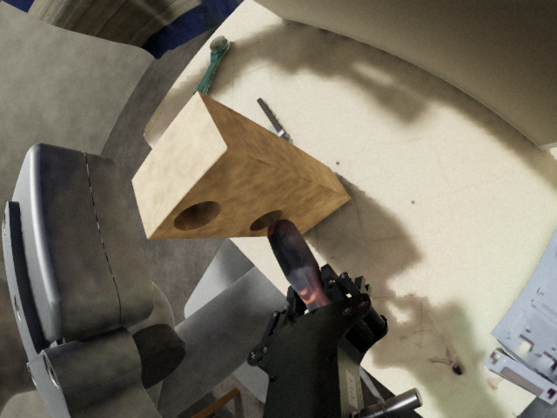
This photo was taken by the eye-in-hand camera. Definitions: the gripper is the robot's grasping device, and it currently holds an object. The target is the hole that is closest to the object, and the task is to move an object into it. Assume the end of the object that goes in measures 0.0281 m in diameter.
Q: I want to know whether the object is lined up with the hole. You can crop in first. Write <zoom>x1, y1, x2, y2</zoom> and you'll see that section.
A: <zoom>200, 180, 360, 340</zoom>
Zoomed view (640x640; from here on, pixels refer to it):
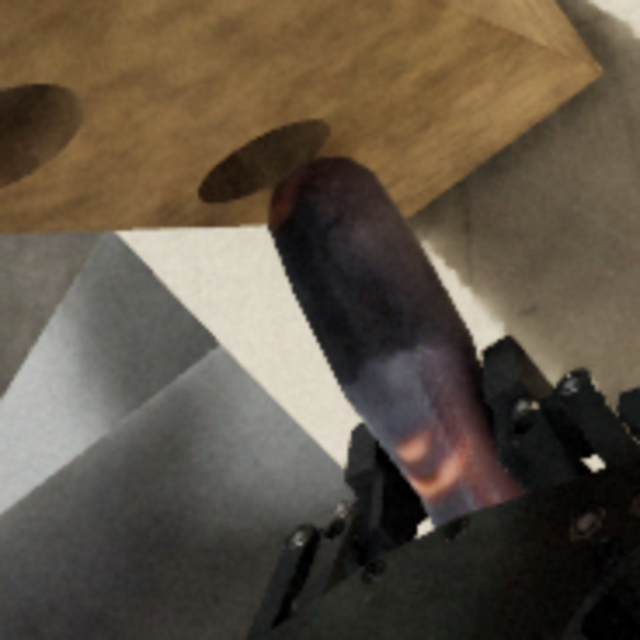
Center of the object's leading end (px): (303, 169)
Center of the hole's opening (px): (264, 162)
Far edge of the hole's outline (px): (276, 182)
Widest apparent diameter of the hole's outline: 149 px
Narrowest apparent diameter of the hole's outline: 49 px
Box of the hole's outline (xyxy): [198, 119, 330, 203]
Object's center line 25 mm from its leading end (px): (359, 270)
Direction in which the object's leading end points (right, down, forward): [-0.46, -0.81, 0.36]
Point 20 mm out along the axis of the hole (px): (311, 247)
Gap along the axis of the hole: 1 mm
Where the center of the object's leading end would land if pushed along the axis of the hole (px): (301, 166)

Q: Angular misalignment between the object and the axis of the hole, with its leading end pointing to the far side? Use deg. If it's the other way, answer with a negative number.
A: 1

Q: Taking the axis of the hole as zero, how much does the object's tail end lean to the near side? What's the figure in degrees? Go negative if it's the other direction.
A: 1

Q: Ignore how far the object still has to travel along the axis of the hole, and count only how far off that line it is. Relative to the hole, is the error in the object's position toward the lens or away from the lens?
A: Away from the lens

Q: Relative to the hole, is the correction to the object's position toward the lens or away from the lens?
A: Toward the lens

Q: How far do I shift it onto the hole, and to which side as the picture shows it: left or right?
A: 6 mm to the left

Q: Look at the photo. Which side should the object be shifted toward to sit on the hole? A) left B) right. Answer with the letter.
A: A

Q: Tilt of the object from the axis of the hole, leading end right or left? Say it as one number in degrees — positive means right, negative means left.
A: 1
